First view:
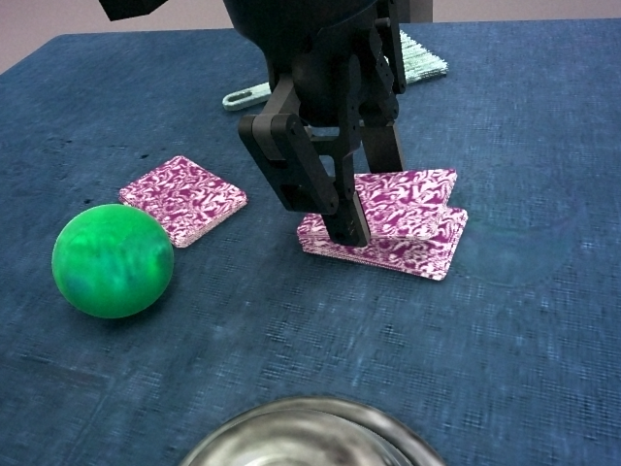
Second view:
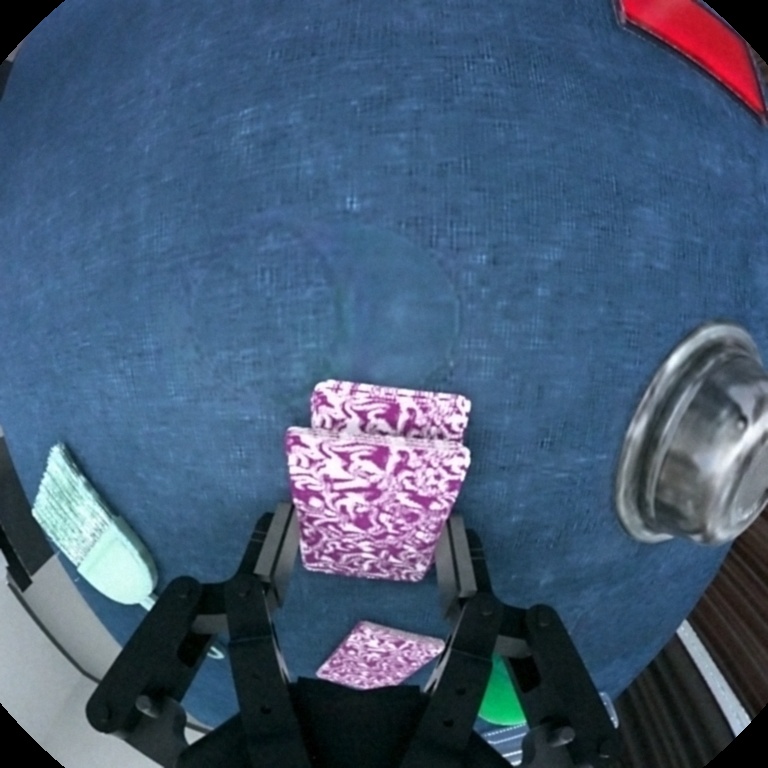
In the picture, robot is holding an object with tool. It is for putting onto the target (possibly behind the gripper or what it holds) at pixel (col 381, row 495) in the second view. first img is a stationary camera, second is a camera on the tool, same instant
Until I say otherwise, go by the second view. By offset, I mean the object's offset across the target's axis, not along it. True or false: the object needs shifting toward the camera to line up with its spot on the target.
True
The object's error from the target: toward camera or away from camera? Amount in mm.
Away from camera, 4 mm.
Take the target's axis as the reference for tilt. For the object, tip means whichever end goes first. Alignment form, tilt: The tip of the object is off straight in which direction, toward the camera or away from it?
The tip is off straight by 15° toward the camera.
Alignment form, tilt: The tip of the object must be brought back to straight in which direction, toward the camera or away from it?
The tip must be brought back 15° away from the camera.
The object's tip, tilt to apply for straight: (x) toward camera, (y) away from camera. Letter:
y
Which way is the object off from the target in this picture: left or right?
left
